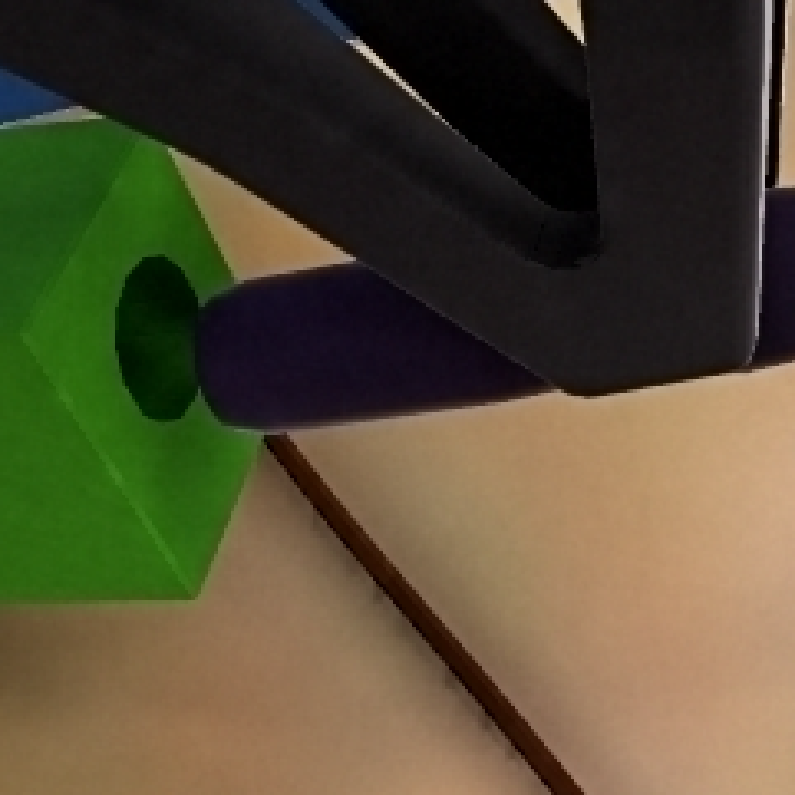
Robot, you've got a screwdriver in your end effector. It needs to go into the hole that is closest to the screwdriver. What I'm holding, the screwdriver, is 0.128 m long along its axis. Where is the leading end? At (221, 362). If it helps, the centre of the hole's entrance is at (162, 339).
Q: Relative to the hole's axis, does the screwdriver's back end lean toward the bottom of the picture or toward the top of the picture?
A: Up

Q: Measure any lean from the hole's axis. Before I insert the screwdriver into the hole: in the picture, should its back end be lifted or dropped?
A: Dropped

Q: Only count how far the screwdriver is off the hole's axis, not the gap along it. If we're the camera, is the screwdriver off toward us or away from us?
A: toward us

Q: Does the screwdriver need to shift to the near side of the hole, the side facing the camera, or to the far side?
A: far

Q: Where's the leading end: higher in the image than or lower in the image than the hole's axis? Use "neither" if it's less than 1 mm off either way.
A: Lower

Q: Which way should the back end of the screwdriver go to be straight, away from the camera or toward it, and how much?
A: Away from the camera, 3 degrees.

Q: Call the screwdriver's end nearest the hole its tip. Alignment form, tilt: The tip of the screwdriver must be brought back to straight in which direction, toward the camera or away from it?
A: The tip must be brought back 3° toward the camera.
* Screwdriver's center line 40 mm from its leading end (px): (678, 298)
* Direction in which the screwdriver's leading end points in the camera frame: [-0.94, 0.14, 0.32]
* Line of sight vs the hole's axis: 59°
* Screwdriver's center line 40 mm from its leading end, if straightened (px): (689, 335)
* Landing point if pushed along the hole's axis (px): (150, 366)
